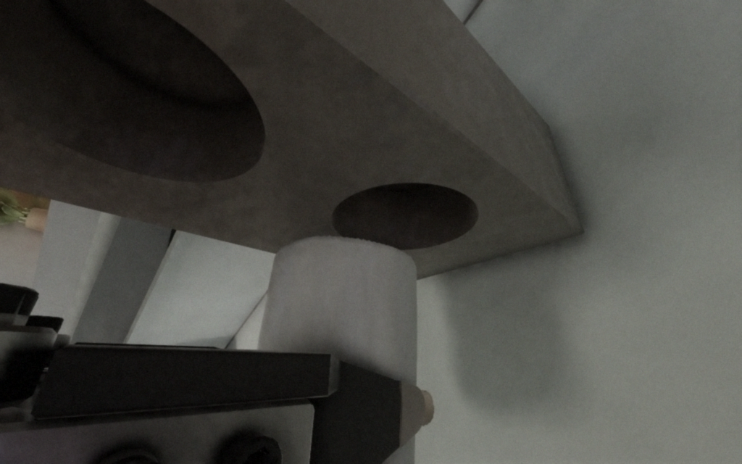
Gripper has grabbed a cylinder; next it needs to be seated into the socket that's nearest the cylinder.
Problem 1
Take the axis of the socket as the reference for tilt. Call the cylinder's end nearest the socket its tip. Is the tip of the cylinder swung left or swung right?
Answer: It's swung right.
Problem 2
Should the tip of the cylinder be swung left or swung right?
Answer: It should be swung left.
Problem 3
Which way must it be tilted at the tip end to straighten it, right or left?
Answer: left
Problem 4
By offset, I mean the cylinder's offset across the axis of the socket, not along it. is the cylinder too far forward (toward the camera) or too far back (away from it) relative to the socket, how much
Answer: too far back, 5.5 mm
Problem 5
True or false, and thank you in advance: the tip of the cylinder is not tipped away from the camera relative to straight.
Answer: True
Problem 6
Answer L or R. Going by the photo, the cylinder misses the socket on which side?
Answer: L
